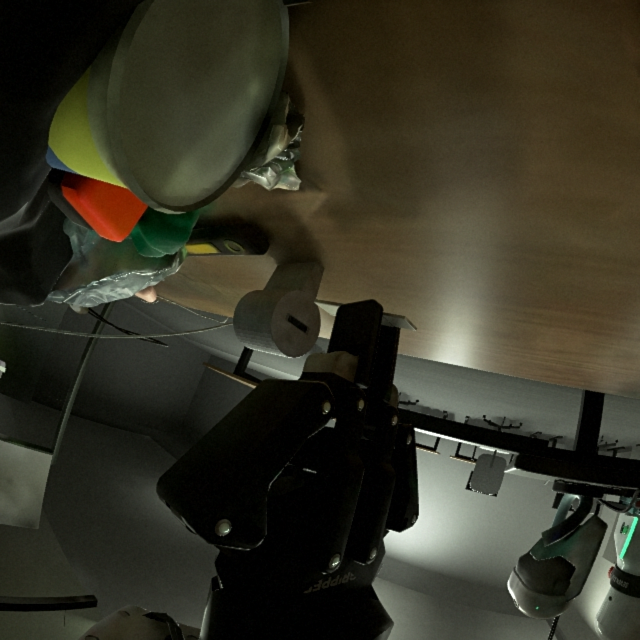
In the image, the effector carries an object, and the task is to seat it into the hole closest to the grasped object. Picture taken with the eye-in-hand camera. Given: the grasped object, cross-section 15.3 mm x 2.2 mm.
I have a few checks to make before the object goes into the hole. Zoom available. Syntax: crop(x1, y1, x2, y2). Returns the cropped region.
crop(250, 200, 470, 420)
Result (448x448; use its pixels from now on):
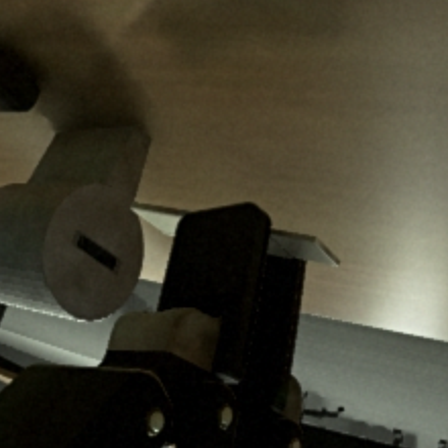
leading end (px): (148, 218)
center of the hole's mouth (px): (97, 252)
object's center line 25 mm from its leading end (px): (218, 231)
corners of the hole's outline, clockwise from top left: (81, 233), (117, 258), (113, 271), (75, 246)
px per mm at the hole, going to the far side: 2.4
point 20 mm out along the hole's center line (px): (147, 258)
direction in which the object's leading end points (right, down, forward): [-0.65, -0.16, 0.75]
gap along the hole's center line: 25.2 mm
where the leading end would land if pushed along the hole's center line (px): (84, 214)
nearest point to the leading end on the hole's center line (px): (161, 259)
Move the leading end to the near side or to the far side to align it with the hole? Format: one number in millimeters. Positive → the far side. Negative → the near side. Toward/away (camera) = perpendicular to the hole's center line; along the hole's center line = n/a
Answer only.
6.4
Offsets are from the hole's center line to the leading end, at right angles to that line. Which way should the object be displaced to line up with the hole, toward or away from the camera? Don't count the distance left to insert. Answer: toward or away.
away
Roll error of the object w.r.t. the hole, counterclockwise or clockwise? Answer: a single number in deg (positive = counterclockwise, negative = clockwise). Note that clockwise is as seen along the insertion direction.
1
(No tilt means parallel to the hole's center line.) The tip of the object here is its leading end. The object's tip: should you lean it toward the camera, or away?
toward
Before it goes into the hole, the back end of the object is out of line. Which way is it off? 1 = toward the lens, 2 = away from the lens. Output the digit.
1
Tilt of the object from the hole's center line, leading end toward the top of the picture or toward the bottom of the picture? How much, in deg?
6° up
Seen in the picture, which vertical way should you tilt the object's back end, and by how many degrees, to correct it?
Up, 6°
